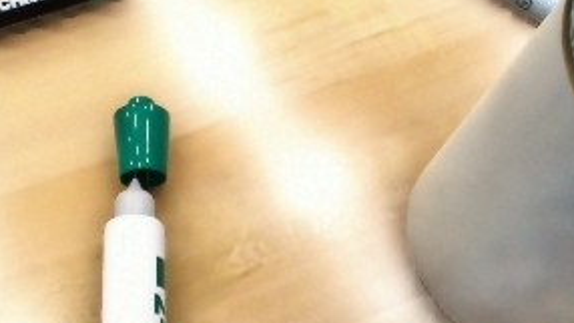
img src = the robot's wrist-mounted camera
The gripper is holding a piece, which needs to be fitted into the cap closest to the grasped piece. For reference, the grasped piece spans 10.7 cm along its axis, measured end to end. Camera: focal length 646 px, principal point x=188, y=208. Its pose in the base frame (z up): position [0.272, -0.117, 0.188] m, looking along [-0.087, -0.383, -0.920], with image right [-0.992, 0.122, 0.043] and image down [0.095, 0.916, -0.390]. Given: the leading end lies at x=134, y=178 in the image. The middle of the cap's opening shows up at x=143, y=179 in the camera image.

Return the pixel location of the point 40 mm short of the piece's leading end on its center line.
x=134, y=307

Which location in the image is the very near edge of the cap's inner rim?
x=143, y=169

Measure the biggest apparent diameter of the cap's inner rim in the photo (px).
45 px

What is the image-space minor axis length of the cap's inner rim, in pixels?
19 px

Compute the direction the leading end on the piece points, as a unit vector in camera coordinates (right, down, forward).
[-0.03, -0.92, 0.40]

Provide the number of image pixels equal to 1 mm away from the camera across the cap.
1.4

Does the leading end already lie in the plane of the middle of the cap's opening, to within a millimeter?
yes

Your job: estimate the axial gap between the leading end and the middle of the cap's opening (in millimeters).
0.6 mm

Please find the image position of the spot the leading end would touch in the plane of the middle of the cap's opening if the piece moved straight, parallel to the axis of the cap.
x=134, y=176

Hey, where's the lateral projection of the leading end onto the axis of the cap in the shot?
x=143, y=180

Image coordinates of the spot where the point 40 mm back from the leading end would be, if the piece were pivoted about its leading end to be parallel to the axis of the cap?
x=137, y=307

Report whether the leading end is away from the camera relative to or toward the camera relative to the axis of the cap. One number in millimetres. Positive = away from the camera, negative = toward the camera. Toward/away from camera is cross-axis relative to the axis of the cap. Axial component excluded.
-1.6

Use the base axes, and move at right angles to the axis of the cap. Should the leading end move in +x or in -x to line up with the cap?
-x

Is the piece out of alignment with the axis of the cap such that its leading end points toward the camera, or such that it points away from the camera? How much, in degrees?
away, 1°

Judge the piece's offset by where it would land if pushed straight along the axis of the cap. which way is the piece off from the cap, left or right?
left

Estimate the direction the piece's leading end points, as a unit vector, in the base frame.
[-0.09, -1.00, -0.01]

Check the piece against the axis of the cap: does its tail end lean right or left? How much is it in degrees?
left, 1°

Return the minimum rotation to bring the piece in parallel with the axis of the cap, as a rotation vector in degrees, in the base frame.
[-1, 0, 1]

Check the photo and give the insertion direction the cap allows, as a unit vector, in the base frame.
[-0.07, -1.00, 0.00]
